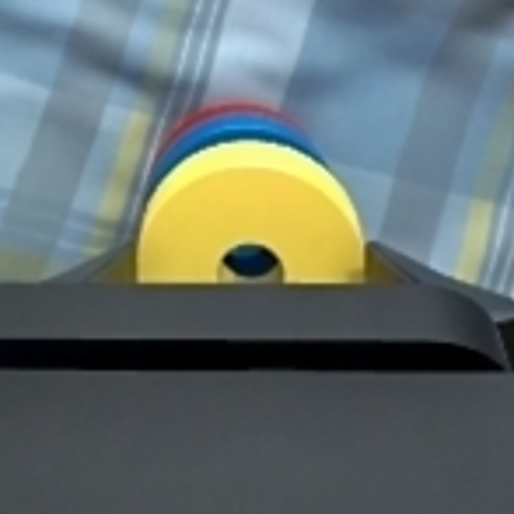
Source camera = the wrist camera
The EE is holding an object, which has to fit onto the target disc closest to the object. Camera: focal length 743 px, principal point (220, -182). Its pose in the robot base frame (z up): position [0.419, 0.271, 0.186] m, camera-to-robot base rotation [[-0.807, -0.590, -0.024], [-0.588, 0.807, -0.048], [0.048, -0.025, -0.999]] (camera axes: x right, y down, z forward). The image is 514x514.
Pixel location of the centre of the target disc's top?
(244, 227)

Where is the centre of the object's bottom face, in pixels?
(250, 247)

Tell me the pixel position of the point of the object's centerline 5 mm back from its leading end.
(250, 264)

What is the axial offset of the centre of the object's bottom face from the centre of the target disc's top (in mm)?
16.2

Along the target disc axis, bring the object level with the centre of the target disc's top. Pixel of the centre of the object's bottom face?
(244, 207)

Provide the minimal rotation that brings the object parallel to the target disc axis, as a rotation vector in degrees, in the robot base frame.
[7, 0, 0]

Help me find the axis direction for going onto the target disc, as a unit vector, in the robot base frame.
[0.00, 0.00, -1.00]

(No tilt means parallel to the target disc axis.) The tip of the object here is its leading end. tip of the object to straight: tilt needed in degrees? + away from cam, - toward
+5.0°

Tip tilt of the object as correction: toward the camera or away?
As correction, the tip should be tilted 5.0° away from the camera.

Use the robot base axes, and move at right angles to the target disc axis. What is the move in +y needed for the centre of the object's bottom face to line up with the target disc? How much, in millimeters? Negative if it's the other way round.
3.6

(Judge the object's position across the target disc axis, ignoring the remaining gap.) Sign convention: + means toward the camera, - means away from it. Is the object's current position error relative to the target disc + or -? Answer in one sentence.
The error is +.

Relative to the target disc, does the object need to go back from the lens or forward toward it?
Back from the lens, 4.4 mm.

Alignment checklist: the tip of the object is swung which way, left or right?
right

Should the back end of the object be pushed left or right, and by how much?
Right, 5.5°
